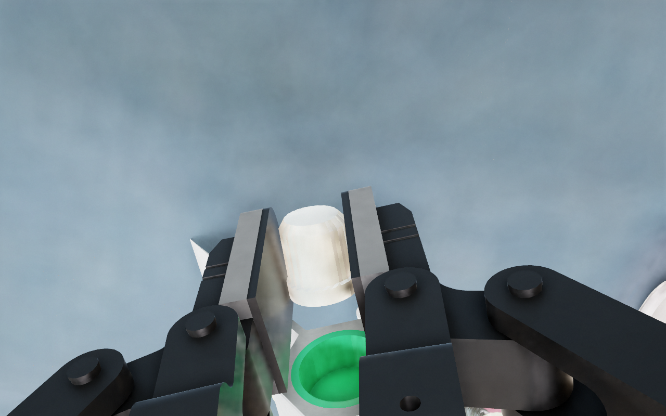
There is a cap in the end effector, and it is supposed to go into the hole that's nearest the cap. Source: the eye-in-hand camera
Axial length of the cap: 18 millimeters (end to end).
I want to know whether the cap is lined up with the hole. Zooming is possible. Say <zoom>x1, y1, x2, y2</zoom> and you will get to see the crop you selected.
<zoom>180, 146, 450, 416</zoom>
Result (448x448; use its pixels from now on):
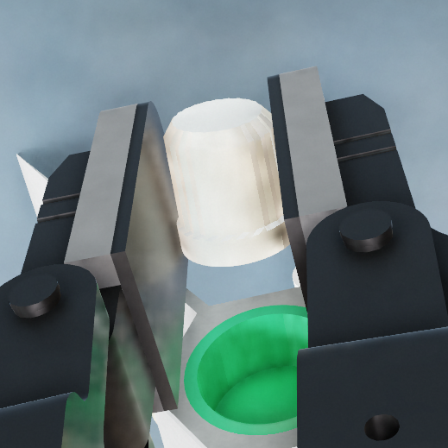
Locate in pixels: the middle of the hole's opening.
(270, 366)
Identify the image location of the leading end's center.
(241, 237)
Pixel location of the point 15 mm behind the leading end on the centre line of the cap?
(221, 133)
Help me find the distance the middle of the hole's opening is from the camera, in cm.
15.5 cm
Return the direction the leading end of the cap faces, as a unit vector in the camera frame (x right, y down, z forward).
[0.17, 0.93, 0.34]
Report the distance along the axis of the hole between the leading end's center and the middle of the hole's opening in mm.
17 mm
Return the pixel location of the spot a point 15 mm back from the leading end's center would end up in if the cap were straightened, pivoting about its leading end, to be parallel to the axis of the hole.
(222, 146)
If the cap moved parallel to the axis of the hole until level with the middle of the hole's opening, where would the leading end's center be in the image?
(260, 329)
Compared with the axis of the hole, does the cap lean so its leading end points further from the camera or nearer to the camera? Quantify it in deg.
nearer, 13 degrees
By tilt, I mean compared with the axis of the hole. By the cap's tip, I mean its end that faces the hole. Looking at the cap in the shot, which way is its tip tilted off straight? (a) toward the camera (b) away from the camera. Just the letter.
a
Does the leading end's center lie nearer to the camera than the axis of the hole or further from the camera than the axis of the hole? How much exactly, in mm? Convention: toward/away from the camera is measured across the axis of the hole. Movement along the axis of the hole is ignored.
further, 7 mm
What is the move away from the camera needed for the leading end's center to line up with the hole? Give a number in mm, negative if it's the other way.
-7
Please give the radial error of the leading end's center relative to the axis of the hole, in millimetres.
7 mm
